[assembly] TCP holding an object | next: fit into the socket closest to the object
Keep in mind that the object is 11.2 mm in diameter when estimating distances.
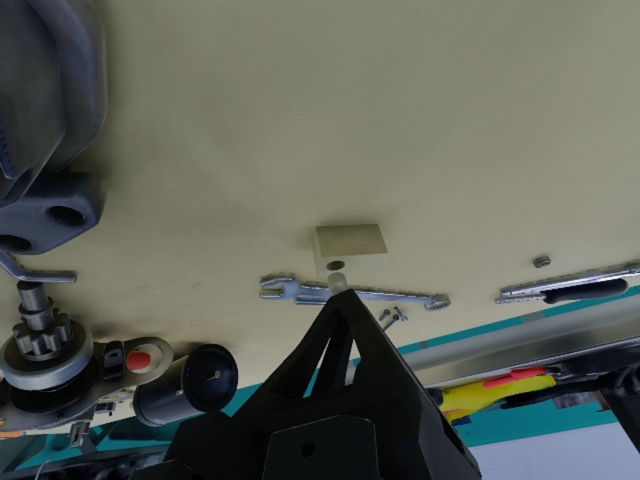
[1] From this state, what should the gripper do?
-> Tilt the object's back end 21° to the far side, pivoting on its leading end. Move the object 0.0011 m right. Then guide it straight in.
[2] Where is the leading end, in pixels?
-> (336, 279)
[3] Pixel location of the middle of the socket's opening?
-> (335, 265)
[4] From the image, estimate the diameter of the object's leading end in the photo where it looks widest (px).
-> 19 px
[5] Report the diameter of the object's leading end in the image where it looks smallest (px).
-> 14 px
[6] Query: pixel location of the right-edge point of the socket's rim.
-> (345, 263)
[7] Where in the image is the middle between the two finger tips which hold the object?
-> (347, 301)
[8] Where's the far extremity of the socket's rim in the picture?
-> (336, 270)
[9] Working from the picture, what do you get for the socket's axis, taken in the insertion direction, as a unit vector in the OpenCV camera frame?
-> [-0.16, -0.81, 0.57]
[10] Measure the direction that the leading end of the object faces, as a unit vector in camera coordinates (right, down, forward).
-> [-0.10, -0.56, 0.82]
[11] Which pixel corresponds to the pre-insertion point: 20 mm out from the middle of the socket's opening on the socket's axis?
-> (342, 296)
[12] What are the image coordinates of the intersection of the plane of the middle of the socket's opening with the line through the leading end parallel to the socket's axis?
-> (333, 265)
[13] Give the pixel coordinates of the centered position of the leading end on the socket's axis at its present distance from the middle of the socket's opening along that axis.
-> (338, 279)
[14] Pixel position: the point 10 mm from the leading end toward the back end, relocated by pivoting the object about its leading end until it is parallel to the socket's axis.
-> (339, 294)
